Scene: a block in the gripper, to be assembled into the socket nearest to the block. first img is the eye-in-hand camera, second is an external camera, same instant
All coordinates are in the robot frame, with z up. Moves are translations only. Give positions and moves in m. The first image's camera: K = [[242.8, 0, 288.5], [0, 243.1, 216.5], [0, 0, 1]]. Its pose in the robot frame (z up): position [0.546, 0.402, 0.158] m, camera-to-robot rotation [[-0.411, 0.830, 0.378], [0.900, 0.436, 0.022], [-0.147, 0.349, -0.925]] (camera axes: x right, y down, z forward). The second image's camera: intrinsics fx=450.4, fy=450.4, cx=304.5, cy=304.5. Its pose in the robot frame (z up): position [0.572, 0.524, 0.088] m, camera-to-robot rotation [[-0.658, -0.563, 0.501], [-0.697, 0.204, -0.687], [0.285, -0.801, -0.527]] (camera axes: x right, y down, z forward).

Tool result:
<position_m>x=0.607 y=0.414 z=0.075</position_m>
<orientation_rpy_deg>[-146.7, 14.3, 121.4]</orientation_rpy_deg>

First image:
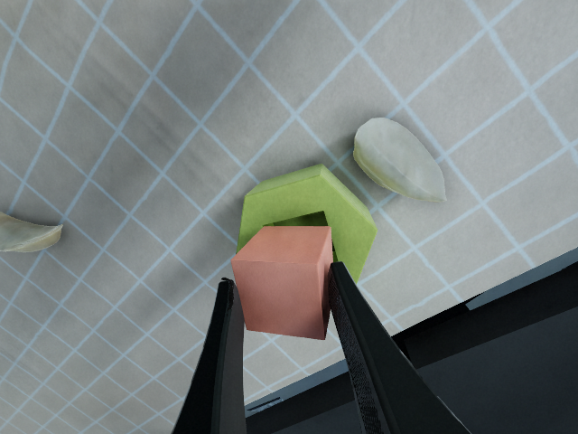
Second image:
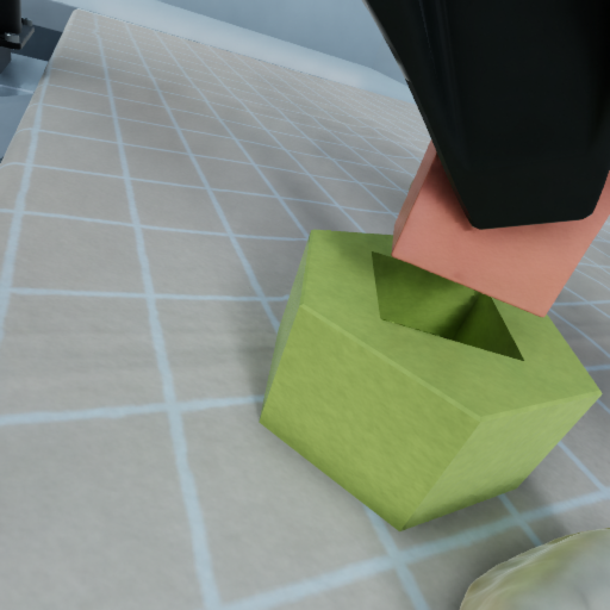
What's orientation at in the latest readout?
[-146.7, 14.3, 121.4]
